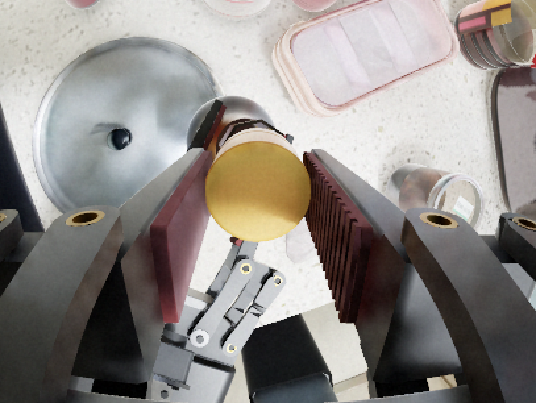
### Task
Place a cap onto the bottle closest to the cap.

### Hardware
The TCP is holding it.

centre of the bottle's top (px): [255, 152]
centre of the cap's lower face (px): [257, 168]
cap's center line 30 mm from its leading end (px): [257, 192]
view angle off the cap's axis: 15°
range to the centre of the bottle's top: 14.1 cm
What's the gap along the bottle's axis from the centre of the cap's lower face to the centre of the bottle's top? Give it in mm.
Unclear from nearly end-on: about 0 to 9 mm. A side view would help.
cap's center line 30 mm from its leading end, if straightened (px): [270, 179]
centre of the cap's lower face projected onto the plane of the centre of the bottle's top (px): [255, 167]
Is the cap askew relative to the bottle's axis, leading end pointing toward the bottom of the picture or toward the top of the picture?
up
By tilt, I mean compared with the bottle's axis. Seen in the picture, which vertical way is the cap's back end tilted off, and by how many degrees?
Down, 8°
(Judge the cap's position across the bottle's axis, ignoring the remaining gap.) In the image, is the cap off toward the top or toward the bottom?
Bottom
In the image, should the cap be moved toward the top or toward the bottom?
Top
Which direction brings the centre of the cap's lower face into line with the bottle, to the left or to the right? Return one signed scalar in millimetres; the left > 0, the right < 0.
0.0
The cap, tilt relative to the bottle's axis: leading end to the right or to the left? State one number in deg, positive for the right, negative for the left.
8
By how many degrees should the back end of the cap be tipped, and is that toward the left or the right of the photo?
8°, toward the right.
